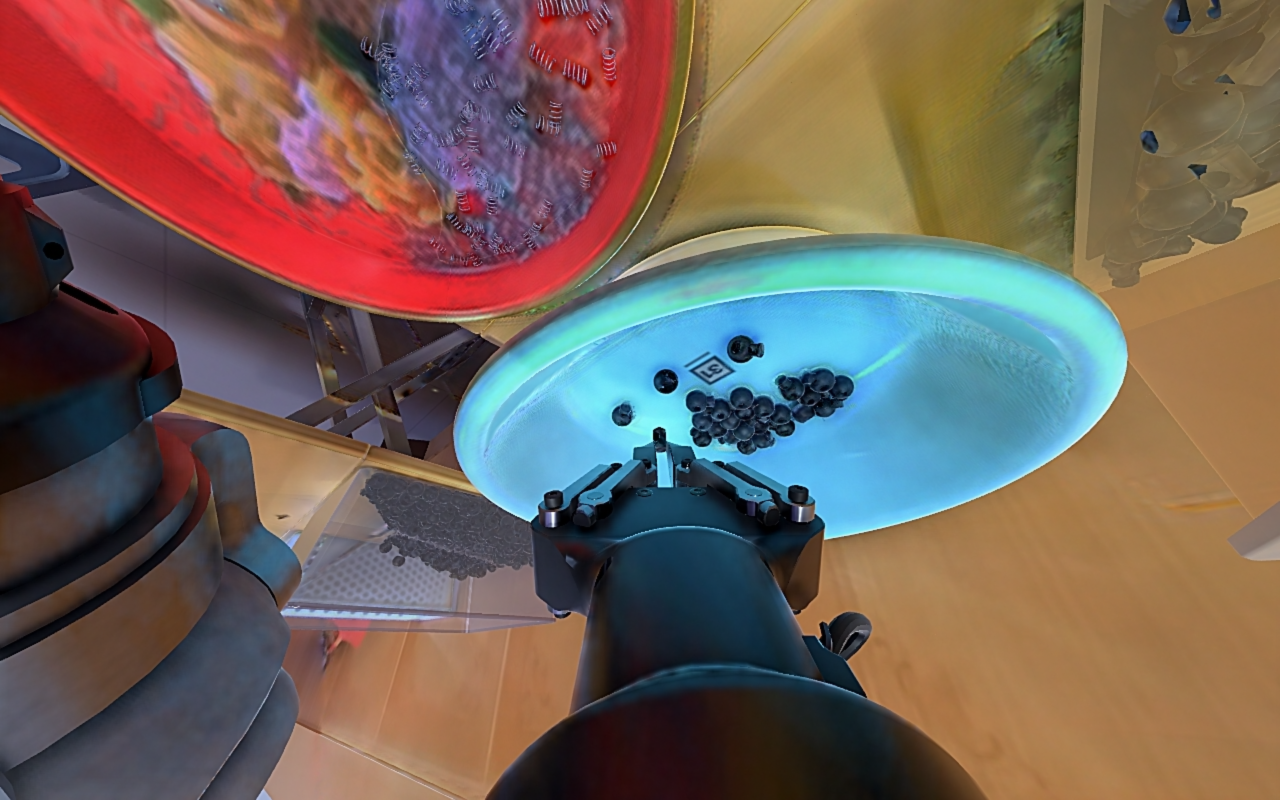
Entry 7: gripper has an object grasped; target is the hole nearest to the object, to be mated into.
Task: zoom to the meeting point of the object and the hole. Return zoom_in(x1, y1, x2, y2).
zoom_in(590, 350, 720, 480)
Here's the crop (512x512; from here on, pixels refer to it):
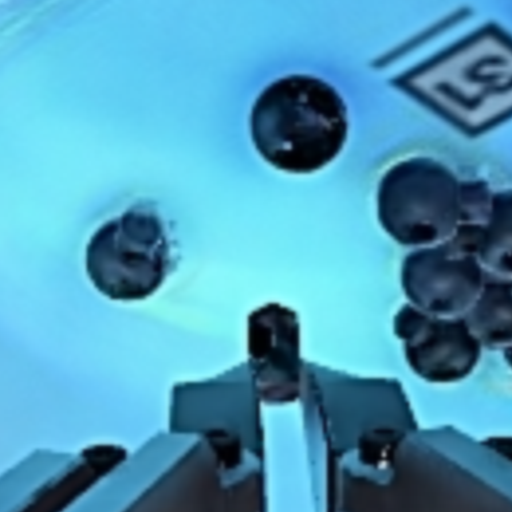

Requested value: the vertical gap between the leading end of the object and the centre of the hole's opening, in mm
36.3 mm

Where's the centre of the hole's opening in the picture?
(300, 155)

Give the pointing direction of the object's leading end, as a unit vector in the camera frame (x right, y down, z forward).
[-0.02, -0.85, 0.52]

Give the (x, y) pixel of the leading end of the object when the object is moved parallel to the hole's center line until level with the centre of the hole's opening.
(264, 126)

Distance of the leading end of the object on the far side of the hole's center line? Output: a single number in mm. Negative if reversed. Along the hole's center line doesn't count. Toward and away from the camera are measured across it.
-9.1

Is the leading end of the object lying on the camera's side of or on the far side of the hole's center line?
Camera's side

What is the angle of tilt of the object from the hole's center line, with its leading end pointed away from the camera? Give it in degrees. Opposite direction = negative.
-3

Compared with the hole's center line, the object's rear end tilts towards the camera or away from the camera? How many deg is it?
Away, 3°

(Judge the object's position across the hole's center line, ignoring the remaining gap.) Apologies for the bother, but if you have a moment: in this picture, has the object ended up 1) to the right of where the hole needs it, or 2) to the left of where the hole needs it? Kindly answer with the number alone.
2

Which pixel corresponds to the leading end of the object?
(272, 305)

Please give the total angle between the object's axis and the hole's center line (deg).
3°
